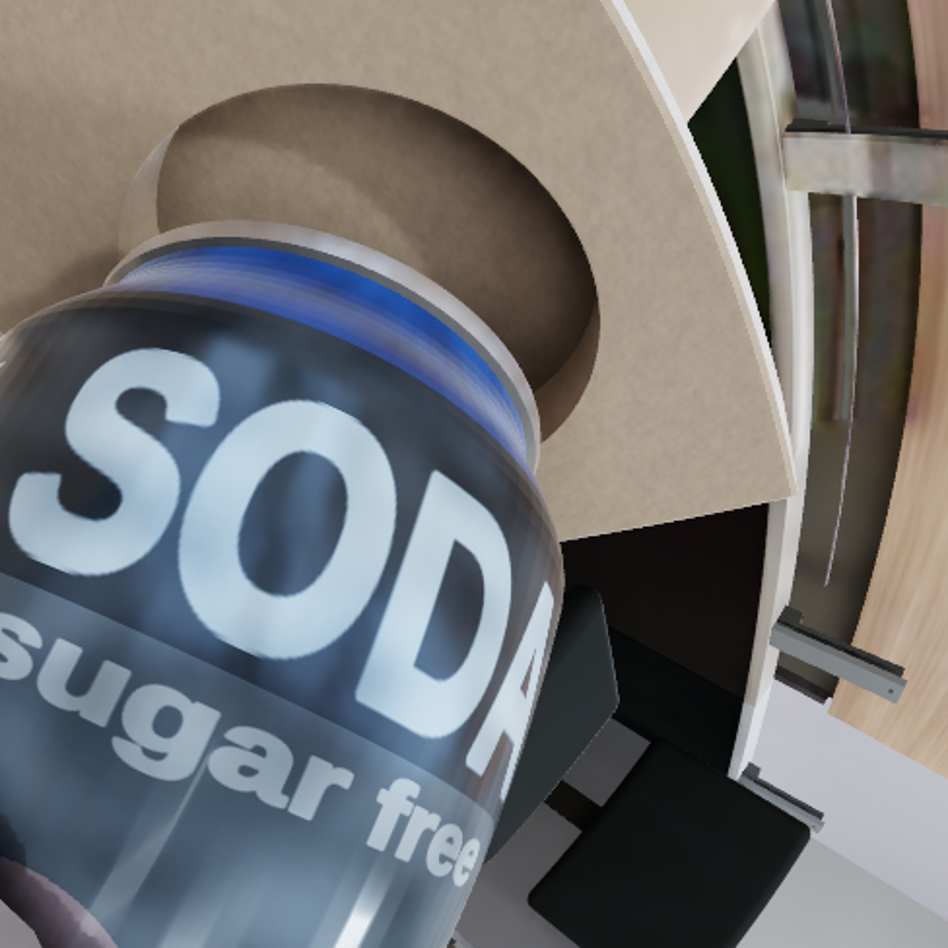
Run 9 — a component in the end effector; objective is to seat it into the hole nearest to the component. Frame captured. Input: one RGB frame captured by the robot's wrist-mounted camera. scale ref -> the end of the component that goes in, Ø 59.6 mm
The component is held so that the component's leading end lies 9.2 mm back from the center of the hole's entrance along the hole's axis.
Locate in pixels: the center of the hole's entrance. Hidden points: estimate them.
(345, 320)
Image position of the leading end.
(310, 399)
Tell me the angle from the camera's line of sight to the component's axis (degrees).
57
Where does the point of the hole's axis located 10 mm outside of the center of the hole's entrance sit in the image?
(322, 376)
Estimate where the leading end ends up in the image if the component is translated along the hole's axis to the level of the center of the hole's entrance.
(331, 348)
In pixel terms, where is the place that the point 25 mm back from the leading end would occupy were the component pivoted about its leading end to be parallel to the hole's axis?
(234, 577)
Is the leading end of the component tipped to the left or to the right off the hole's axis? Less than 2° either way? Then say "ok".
ok
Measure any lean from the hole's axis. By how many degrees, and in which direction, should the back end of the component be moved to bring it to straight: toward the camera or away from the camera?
8°, toward the camera
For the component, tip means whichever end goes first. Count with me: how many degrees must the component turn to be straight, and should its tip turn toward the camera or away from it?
8 degrees, away from the camera.
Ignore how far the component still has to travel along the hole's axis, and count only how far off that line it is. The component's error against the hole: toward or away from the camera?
Away
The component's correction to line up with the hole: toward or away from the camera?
Toward
